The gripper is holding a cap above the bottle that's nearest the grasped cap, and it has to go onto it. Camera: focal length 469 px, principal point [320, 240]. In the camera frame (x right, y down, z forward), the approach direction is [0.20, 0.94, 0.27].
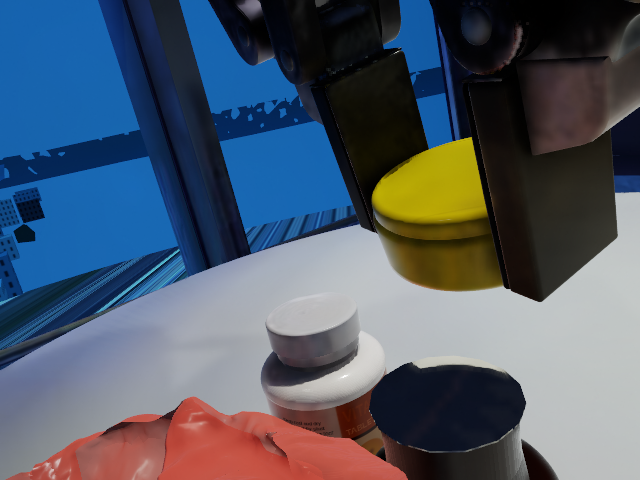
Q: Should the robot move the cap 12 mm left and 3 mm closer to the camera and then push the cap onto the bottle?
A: No. Tilt the cap's upper end 5 deg right and 13 deg farther from the camera, pivoting on its leading end. Then make that move, and push it straight on.
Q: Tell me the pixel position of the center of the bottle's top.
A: [443, 396]
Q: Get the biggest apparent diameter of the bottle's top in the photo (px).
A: 156 px
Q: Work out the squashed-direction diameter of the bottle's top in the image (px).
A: 95 px
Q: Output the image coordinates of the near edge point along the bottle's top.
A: [446, 452]
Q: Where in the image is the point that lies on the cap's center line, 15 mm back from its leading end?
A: [463, 171]
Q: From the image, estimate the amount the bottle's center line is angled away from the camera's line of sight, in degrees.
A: 54 deg
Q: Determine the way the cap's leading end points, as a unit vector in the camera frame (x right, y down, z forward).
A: [0.32, 0.84, 0.44]
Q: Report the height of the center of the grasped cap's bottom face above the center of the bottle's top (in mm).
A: 38 mm
